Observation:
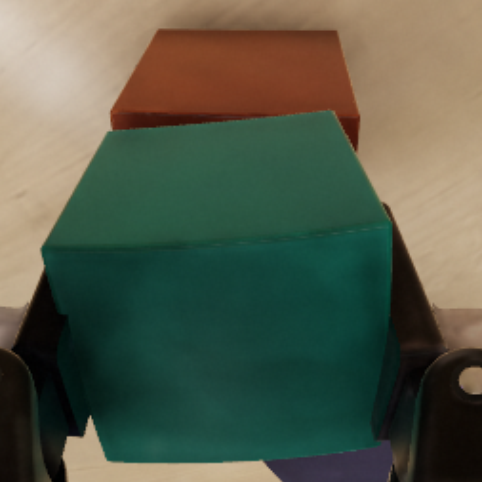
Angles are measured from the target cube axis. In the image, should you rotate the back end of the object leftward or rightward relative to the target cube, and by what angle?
Leftward, 3°

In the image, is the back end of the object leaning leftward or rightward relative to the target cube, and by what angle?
Rightward, 3°

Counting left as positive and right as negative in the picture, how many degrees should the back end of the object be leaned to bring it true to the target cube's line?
3°

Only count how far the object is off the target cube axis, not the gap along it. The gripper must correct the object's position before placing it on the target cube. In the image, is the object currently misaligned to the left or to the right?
To the left

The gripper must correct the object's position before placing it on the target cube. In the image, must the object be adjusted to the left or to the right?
To the right

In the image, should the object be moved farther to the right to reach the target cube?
Yes

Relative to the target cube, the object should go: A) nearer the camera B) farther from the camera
B

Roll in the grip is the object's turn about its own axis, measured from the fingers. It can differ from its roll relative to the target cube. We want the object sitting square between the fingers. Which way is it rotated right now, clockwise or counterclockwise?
Right now it's rotated counterclockwise, by 5°.

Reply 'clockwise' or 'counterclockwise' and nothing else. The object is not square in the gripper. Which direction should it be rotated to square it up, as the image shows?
clockwise

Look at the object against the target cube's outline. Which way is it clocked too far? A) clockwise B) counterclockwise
B

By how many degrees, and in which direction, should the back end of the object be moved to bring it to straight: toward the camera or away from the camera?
9°, away from the camera

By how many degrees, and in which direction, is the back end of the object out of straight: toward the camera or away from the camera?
9°, toward the camera

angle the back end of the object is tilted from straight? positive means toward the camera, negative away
+9°
